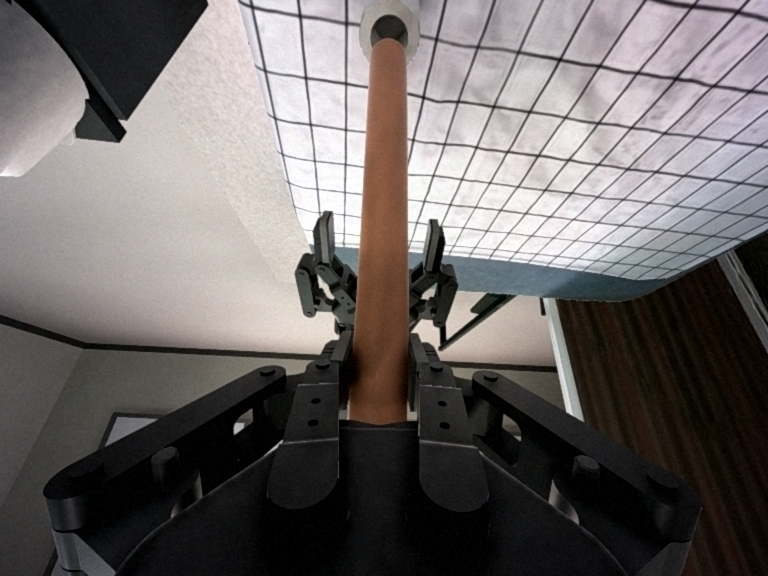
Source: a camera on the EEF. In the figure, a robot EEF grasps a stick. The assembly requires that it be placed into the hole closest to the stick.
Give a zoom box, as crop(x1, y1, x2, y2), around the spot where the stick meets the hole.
crop(280, 0, 490, 210)
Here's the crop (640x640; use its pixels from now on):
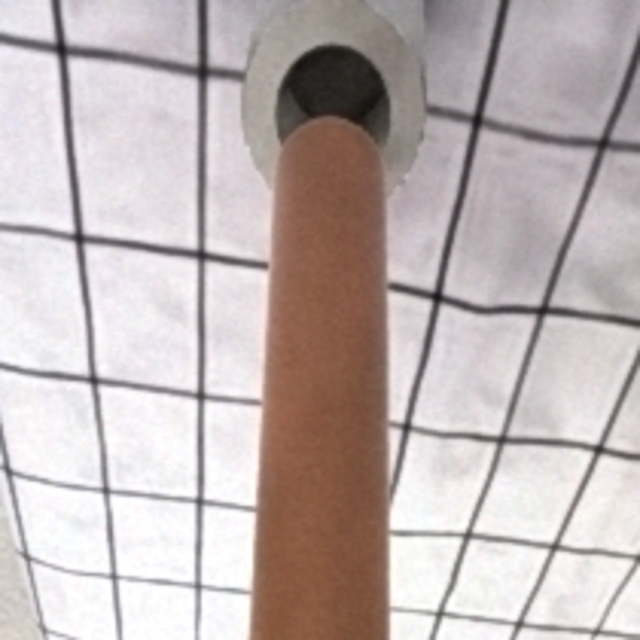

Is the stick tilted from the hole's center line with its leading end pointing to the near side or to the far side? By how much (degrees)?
8° to the near side

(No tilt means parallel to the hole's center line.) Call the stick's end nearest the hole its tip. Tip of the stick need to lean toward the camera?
No
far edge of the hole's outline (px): (328, 185)

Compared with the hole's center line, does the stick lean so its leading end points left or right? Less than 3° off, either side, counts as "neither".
neither
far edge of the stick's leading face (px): (325, 233)
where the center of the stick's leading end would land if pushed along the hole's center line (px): (332, 138)
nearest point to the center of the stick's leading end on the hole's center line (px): (330, 156)
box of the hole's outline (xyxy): [275, 44, 391, 185]
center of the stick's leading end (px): (330, 176)
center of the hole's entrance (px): (333, 118)
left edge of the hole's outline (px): (274, 112)

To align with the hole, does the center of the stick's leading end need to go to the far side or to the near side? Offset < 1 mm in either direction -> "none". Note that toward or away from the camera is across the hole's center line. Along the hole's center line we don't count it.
near side

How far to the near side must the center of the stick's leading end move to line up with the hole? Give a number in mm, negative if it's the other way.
3.9
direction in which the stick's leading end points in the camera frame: [0.03, -0.94, 0.33]
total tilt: 8°
